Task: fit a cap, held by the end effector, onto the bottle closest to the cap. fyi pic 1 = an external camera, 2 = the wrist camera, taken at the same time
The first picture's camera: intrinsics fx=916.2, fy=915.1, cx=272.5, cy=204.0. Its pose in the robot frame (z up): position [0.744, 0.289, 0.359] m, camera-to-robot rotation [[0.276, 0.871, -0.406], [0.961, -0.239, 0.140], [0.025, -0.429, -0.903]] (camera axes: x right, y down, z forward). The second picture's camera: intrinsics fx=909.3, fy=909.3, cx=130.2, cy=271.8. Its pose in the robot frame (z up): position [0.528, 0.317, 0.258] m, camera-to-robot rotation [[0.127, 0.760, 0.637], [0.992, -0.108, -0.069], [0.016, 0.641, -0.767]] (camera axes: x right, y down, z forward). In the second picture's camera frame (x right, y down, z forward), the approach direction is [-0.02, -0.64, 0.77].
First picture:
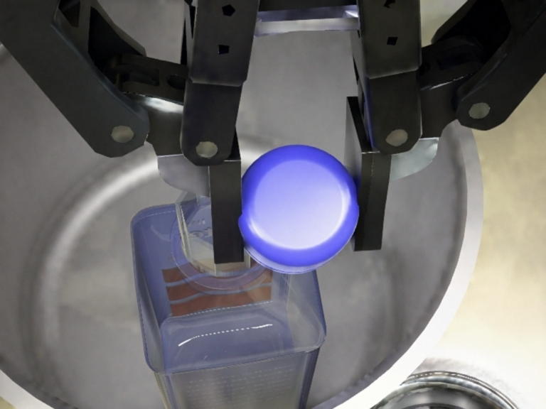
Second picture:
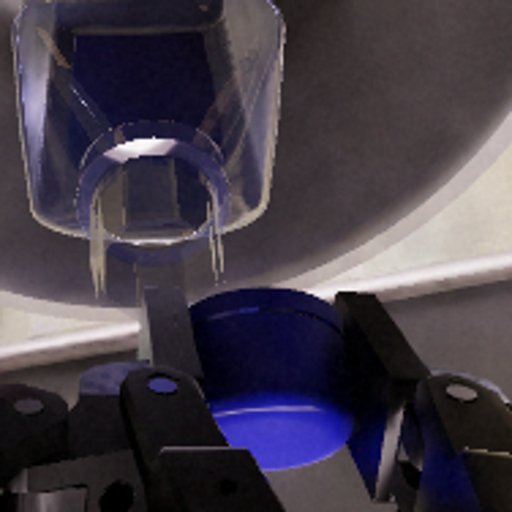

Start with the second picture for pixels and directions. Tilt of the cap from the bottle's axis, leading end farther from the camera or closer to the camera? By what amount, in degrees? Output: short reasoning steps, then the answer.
If it were straight, the cap would be seen about 44° from end-on
It's seen about 61° from end-on
Its rear end leans 61 - 44 = 17° farther from the camera, so its leading end points closer to the camera
Final answer: Closer, 17 degrees
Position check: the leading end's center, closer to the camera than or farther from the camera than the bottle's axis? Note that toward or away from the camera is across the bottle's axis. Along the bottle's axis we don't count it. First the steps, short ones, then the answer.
The second picture: leading end at (256, 331), bottle at (157, 271)
The first picture: leading end at (292, 215), bottle at (221, 208)
Let g be the gap along the axis, d the offset away from the second picture's camera, and s the offset to the right in the second picture
s ≈ 16.9 mm
In the second picture it looks 12.4 mm out along the axis: 0.64 g + 0.77 d - 0.06 s = 12.4
In the first picture it looks -3.1 mm out along the axis: 0.43 g - 0.88 d + 0.19 s = -3.1
Solving: g = 7.8 mm, d = 11.0 mm
Final answer: Farther
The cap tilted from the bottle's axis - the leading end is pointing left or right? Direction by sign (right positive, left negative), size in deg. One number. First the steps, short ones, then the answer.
Leading end at (256, 331)
20 mm back along its center line: (264, 431)
If it were straight, that would be at (270, 412)
The difference has a component of 7.6 px left
At about 5.83 px/mm, that's 7.6 / 5.83 = 1.3 mm
Its rear end leans asin(1.3 / 20) = 4° that way, so its leading end points right
Final answer: 4
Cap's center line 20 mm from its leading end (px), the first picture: (297, 204)
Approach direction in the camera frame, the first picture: [-0.02, 0.43, 0.90]
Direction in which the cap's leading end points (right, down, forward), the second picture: [0.01, -0.84, 0.54]
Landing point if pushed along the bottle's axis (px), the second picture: (251, 303)
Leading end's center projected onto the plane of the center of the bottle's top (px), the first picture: (291, 227)
